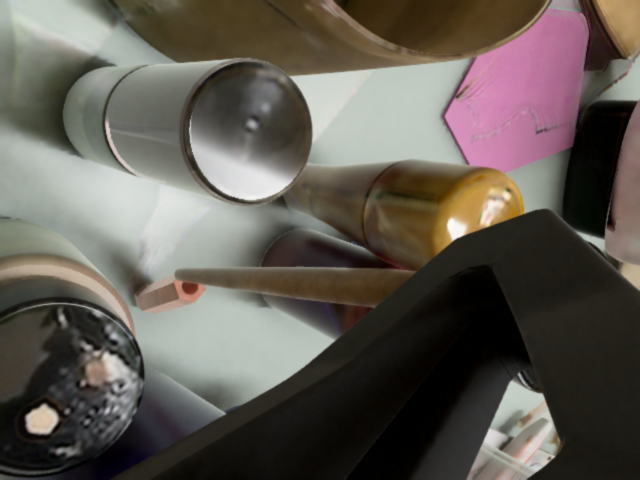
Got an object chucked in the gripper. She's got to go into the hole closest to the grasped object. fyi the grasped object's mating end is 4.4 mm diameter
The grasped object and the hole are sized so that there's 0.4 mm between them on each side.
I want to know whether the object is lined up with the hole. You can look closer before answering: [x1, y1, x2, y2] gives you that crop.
[100, 230, 200, 330]
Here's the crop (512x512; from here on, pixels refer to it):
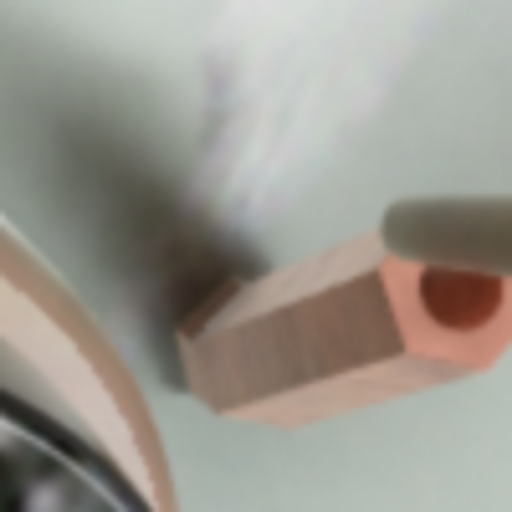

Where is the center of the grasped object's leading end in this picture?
[403, 228]

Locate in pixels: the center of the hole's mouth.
[461, 287]

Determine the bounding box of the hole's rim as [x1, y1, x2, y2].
[419, 243, 503, 330]

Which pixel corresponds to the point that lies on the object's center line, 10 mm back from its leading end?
[457, 231]

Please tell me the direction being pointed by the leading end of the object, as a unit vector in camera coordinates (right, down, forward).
[-0.49, 0.02, 0.87]

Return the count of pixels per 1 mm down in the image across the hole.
16.8

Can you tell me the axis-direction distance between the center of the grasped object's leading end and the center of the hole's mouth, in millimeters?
1.6

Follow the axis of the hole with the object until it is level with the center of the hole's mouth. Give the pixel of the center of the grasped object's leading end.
[394, 231]

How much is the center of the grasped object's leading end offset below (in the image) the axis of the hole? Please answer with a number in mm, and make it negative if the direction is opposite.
-4.5

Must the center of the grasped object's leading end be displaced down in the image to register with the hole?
Yes

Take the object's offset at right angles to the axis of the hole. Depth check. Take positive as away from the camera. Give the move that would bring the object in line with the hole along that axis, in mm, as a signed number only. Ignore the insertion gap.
+2.6

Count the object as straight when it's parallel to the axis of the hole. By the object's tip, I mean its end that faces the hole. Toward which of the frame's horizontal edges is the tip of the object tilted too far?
Toward the top edge

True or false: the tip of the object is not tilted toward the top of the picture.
False

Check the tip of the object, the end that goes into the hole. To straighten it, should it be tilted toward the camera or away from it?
Toward the camera
